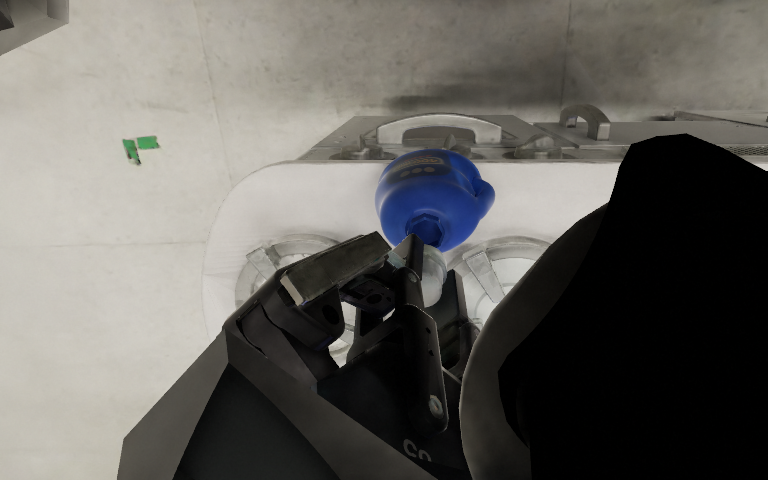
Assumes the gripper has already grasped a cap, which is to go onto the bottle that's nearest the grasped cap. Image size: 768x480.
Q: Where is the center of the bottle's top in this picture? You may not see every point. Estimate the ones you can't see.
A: [425, 235]

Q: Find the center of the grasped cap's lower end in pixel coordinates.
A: [422, 264]

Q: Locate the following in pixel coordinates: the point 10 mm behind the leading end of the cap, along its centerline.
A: [421, 275]

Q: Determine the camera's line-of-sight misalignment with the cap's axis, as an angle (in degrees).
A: 33

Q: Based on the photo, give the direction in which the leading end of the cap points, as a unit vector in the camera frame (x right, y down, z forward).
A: [0.10, -0.50, 0.86]

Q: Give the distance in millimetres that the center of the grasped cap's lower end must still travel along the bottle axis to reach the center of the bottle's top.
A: 11 mm

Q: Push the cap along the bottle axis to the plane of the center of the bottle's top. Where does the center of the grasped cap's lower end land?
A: [422, 255]

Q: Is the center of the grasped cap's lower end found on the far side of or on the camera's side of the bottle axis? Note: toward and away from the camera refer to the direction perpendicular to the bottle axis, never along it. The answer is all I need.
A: Far side

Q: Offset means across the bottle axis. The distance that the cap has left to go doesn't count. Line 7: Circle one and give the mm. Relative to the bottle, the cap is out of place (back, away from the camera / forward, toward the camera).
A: Back, away from the camera, 12 mm

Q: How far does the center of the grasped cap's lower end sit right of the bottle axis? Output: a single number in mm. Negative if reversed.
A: -2

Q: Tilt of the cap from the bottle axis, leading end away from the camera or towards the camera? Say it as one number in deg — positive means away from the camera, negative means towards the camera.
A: -7

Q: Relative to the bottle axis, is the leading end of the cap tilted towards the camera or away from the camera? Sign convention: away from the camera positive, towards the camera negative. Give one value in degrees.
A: -7

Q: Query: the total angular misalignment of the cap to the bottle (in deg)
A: 8
